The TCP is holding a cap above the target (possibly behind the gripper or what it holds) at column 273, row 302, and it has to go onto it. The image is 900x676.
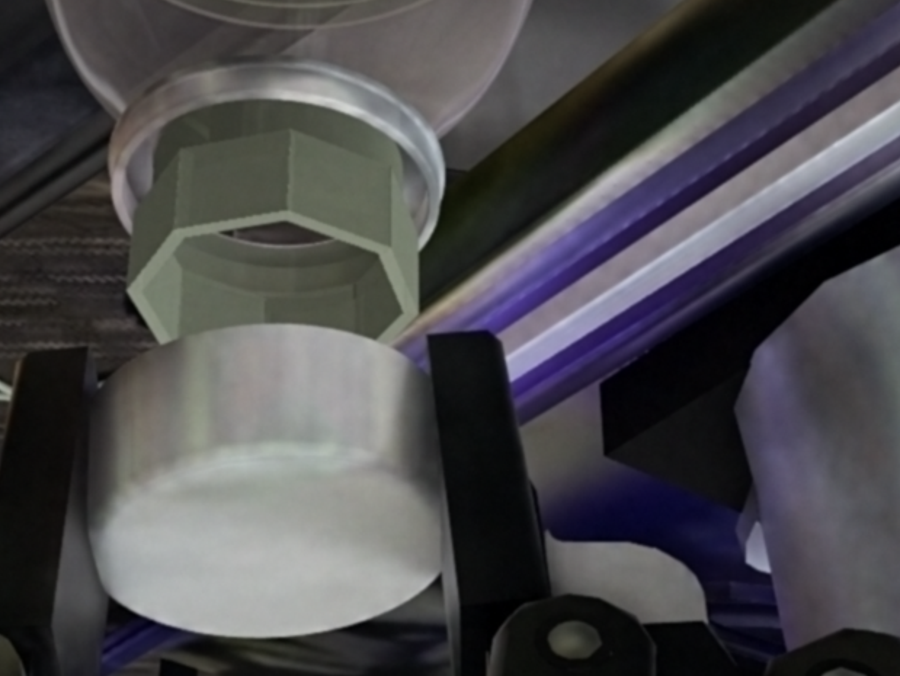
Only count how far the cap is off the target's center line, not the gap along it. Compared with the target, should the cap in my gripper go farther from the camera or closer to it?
It should go farther from the camera.
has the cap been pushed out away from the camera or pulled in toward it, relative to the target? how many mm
pulled in toward the camera, 1.5 mm
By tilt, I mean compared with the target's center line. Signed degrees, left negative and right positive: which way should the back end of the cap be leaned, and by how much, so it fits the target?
-5.0°
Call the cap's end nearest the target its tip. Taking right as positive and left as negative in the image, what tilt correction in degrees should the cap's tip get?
5.0°
